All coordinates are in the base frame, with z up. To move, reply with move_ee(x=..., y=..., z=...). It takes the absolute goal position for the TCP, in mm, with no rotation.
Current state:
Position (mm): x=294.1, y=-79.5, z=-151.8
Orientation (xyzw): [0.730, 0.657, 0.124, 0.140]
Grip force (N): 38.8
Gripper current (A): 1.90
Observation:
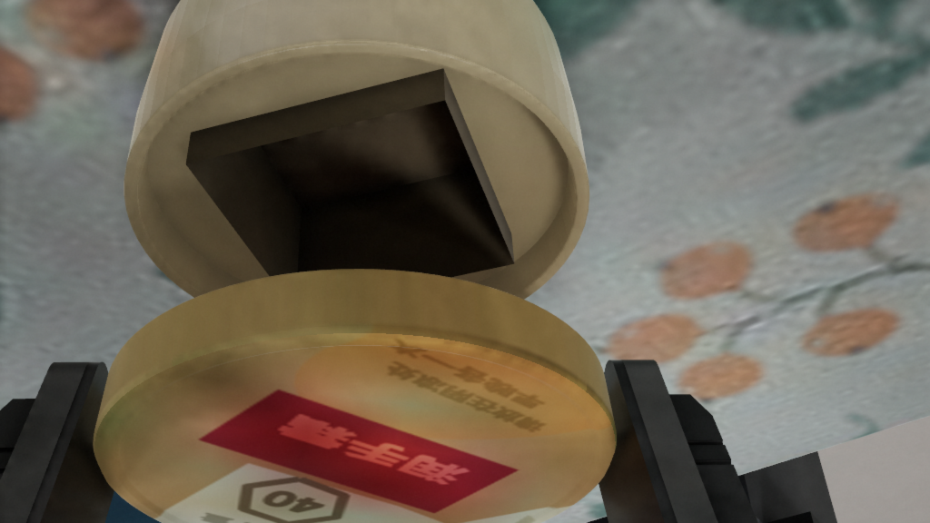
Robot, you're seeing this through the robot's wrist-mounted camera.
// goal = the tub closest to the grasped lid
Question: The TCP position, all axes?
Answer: x=294.1, y=-79.5, z=-151.8

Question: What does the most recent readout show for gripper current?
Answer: 1.90 A

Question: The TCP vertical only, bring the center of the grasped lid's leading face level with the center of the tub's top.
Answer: move_ee(x=294.1, y=-79.5, z=-172.6)

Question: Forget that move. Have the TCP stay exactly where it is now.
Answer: move_ee(x=294.1, y=-79.5, z=-151.8)
